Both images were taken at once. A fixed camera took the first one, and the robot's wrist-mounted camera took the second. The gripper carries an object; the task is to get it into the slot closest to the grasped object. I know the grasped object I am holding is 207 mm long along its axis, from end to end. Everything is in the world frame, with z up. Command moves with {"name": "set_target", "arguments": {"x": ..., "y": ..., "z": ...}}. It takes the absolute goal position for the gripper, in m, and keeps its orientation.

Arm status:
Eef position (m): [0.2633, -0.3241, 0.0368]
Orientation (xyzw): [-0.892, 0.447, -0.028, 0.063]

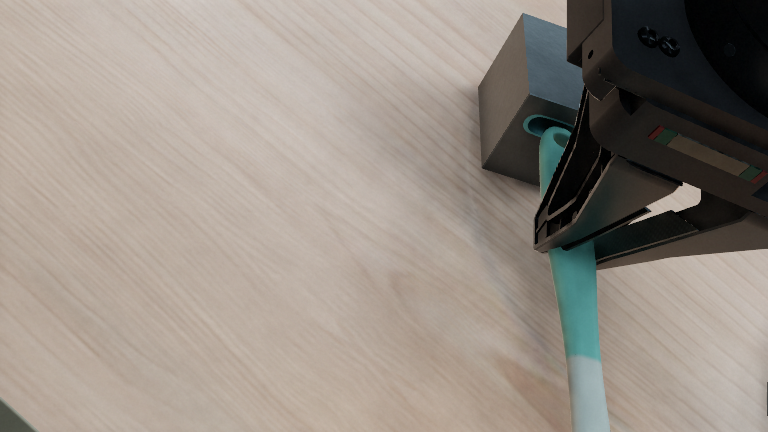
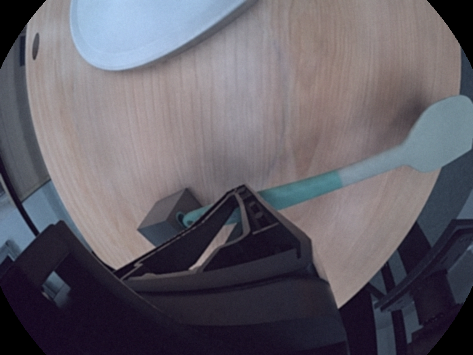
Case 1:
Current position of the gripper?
[0.2633, -0.3241, 0.0368]
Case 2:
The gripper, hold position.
{"name": "set_target", "arguments": {"x": 0.2633, "y": -0.3241, "z": 0.0368}}
